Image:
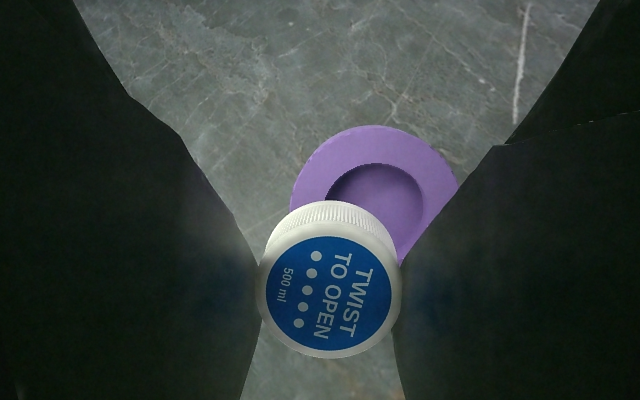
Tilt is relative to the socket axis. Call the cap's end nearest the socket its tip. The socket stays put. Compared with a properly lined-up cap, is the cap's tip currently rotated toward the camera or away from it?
The tip is rotated 2° toward the camera.

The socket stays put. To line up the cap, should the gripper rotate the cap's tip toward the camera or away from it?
Rotate the tip 2° away from the camera.

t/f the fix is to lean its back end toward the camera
true

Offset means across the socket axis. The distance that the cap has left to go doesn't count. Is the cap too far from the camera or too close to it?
Too far from the camera, by 1 mm.

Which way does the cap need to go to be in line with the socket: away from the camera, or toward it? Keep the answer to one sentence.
It needs to go toward the camera.

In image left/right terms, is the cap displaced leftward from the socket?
Yes
